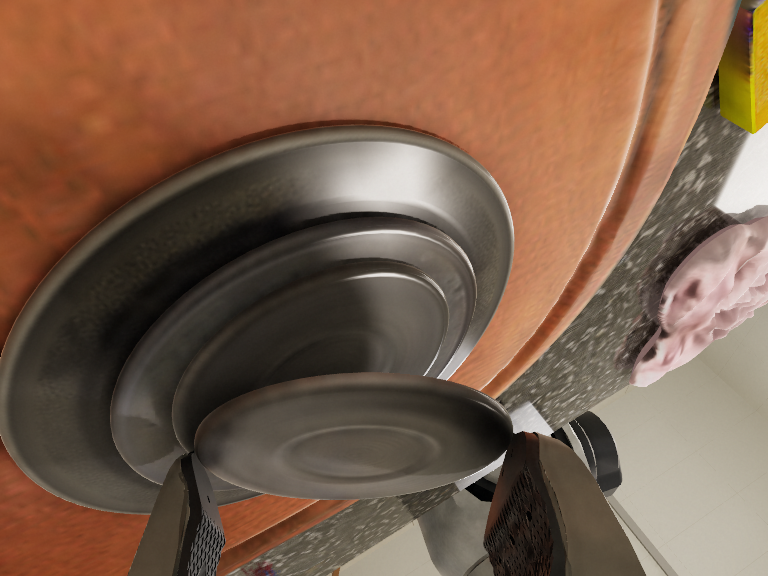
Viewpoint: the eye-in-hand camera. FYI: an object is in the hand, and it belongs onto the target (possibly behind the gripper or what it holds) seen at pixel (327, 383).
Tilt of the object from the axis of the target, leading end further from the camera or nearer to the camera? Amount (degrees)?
1° nearer
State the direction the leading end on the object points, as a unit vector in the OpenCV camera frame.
[-0.06, -0.80, 0.59]
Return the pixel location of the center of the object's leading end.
(356, 443)
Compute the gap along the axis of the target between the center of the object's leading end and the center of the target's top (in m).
0.0164
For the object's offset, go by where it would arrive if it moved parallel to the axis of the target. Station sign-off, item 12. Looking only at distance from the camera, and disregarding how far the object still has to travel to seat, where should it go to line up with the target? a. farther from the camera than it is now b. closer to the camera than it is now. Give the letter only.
b
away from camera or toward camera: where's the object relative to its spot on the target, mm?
away from camera, 4.1 mm
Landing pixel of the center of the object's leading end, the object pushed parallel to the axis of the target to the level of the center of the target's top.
(328, 391)
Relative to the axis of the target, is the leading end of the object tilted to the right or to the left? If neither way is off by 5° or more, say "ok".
right
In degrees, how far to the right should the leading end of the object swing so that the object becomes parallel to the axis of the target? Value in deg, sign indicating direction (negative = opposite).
-25
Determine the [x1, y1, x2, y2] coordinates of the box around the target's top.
[176, 272, 448, 472]
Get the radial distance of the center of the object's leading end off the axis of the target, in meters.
0.0042
